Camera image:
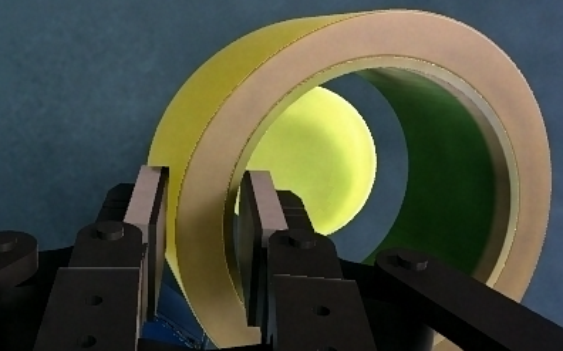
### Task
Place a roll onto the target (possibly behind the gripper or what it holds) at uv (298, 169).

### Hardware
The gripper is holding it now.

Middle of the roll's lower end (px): [303, 175]
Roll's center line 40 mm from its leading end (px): [361, 207]
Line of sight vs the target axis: 6.2 degrees
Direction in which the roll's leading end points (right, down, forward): [-0.21, -0.15, 0.97]

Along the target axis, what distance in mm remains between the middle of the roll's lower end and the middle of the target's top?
Hard to tell when looking along the axis: about 10 to 34 mm. A look from the side would help.
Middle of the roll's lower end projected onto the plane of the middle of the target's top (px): [299, 169]

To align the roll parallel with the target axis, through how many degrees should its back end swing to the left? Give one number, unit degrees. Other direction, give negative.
18.7

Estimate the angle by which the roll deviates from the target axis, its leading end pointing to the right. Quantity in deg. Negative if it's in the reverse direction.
-18.7

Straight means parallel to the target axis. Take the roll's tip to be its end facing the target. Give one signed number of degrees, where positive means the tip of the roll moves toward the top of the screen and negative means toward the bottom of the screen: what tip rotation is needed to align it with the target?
-6.2

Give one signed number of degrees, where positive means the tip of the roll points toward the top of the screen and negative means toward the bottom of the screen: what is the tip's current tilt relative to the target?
6.2
